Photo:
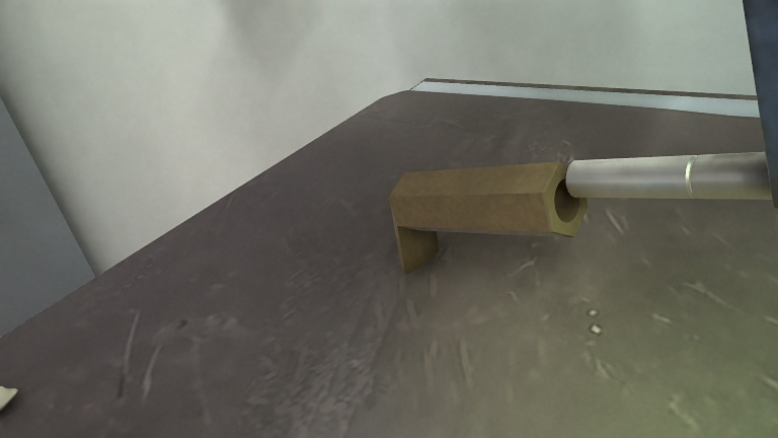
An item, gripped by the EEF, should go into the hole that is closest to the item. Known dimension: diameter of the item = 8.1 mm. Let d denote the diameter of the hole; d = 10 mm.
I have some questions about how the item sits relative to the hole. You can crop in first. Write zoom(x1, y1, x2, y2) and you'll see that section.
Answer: zoom(540, 110, 700, 270)
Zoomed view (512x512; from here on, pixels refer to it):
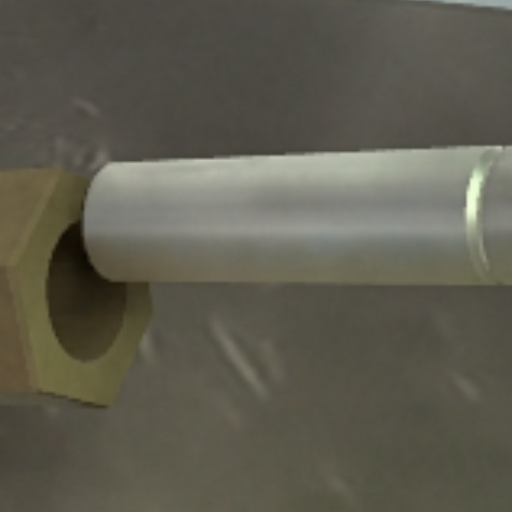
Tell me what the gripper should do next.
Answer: Shift the item 4.6 mm down in the image. Then push it straight in.
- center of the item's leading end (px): [106, 222]
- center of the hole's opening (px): [87, 290]
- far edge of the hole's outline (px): [127, 288]
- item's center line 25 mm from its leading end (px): [497, 215]
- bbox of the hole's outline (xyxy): [46, 218, 126, 361]
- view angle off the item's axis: 59°
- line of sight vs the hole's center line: 58°
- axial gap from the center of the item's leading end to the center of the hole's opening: 1.6 mm
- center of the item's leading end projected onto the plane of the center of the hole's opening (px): [85, 223]
